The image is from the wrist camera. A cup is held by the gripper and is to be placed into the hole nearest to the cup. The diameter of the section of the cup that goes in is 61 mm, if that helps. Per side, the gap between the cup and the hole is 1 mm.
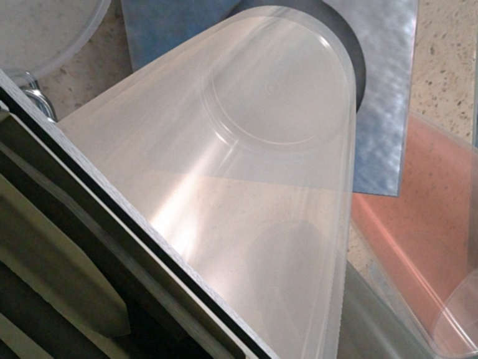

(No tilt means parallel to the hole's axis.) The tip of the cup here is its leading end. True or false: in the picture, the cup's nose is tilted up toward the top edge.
True
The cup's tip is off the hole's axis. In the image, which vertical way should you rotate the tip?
Down
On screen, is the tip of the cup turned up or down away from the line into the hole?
up
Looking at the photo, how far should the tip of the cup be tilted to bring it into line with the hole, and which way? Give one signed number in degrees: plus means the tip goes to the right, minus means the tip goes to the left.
2°
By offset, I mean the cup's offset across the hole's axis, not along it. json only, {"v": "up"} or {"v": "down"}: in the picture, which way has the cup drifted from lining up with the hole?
{"v": "down"}
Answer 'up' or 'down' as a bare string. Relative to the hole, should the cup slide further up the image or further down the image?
up
